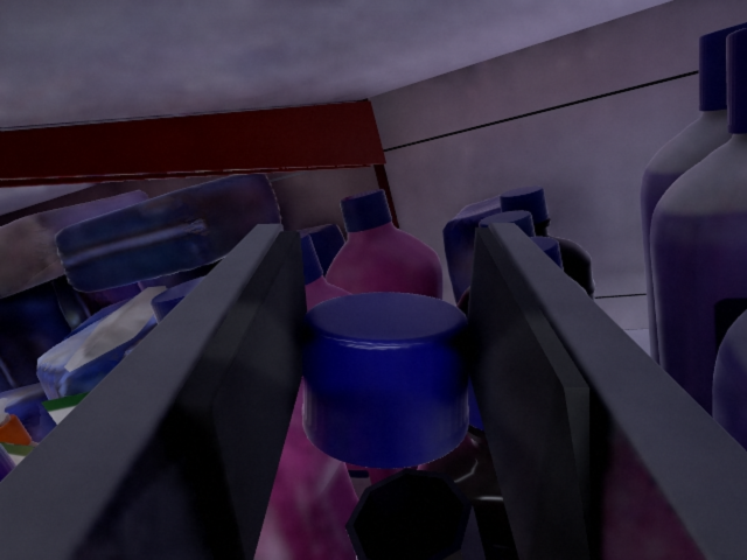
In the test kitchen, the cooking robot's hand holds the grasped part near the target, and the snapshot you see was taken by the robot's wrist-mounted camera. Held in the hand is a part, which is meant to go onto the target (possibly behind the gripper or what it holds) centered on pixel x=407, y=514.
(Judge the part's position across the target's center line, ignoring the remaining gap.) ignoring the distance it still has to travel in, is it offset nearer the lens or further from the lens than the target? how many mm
further from the lens, 3.8 mm
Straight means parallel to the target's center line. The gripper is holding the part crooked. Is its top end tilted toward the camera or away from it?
away
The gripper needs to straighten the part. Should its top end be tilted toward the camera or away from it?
toward
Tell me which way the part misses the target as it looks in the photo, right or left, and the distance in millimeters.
Right, 1.1 millimeters
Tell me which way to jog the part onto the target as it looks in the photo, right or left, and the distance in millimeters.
Left, 1.1 millimeters
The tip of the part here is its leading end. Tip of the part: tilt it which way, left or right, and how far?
14.6° to the right
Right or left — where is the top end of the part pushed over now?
It is pushed over to the right.
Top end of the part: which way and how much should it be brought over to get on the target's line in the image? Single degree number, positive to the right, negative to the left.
-14.6°
